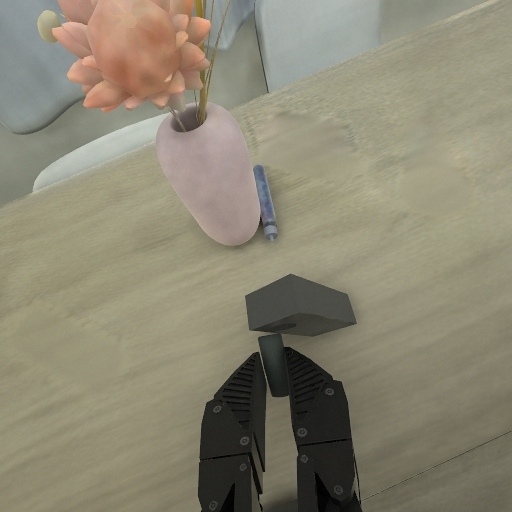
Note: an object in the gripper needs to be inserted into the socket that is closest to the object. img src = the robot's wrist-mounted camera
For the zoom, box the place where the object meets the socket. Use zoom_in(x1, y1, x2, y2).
zoom_in(210, 290, 330, 410)
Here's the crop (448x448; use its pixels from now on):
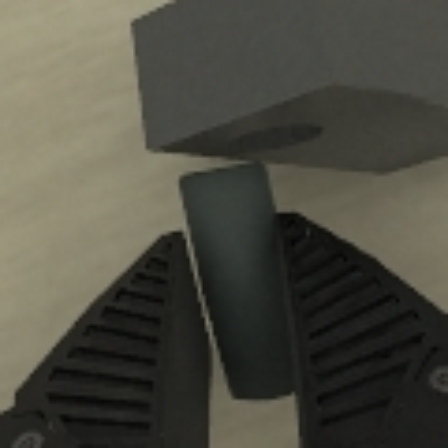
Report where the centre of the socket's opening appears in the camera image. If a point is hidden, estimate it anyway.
(274, 138)
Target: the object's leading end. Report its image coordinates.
(220, 167)
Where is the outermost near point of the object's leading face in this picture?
(219, 167)
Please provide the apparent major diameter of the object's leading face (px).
90
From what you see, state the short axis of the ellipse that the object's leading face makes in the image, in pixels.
2
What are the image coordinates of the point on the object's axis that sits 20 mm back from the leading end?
(239, 272)
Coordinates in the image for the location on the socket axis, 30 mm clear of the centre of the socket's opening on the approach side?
(304, 300)
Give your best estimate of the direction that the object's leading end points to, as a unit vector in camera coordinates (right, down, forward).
[-0.17, -0.94, 0.30]
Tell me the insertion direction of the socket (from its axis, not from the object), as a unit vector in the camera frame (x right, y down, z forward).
[-0.13, -0.87, 0.48]
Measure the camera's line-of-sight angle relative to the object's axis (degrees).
90
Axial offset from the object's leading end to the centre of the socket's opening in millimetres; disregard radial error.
3 mm
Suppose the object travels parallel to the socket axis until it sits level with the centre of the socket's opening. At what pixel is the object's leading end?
(218, 151)
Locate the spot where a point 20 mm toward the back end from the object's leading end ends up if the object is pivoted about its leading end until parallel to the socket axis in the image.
(237, 272)
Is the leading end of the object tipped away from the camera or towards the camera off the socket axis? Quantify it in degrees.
11° towards
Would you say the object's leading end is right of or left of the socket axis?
left
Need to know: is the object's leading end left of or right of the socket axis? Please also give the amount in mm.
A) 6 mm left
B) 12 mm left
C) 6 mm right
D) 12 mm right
B
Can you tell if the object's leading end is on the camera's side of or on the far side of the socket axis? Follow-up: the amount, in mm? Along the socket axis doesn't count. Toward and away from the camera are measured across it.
Hard to tell from this view: somewhere between 6 mm to the camera's side and 9 mm to the far side. I'd look again from closer, or from another side.
